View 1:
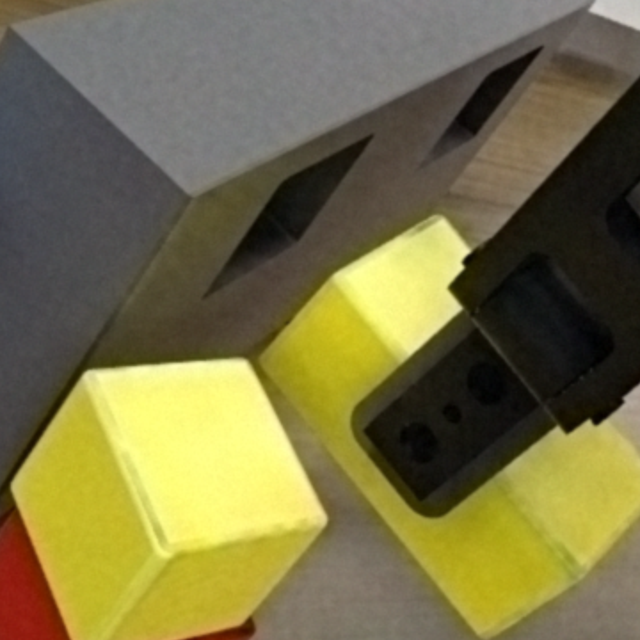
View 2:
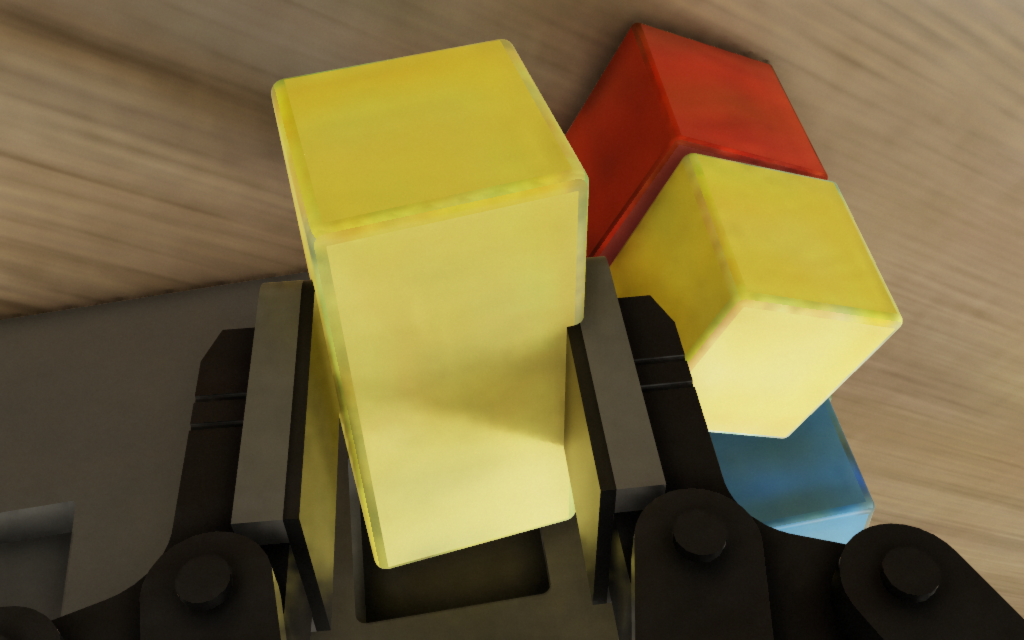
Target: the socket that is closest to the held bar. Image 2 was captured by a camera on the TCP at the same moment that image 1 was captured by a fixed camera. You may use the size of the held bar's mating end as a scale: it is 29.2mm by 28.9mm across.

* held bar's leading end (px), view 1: (348, 283)
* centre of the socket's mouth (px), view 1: (290, 214)
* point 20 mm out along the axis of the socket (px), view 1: (374, 293)
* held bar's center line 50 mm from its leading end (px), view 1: (535, 512)
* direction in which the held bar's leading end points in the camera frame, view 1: [-0.64, -0.77, 0.04]
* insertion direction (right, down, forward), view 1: [-0.73, -0.68, 0.04]
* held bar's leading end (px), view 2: (454, 468)
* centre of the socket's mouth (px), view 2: (444, 520)
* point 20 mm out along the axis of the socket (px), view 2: (427, 457)
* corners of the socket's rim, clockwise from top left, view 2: (347, 456), (523, 427), (552, 592), (356, 625)
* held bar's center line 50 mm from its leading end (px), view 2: (428, 206)
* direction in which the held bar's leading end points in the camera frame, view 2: [0.02, 0.70, 0.71]
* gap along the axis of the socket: 16.1 mm
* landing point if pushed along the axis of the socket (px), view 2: (465, 518)
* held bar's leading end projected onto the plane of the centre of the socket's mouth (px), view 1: (280, 219)
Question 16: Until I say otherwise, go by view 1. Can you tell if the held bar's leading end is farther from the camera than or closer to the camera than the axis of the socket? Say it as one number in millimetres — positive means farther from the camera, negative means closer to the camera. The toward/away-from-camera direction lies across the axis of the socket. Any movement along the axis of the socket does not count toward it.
-2.9
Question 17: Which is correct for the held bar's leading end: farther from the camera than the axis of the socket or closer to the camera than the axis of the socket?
closer
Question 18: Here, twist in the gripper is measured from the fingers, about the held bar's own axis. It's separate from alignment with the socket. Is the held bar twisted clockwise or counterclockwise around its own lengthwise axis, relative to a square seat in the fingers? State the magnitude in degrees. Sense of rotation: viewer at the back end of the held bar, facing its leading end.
counterclockwise, 12°
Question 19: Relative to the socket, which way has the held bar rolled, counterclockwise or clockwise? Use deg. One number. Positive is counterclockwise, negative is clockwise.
9
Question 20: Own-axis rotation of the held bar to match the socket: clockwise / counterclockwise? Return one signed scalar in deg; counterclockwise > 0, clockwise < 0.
-9
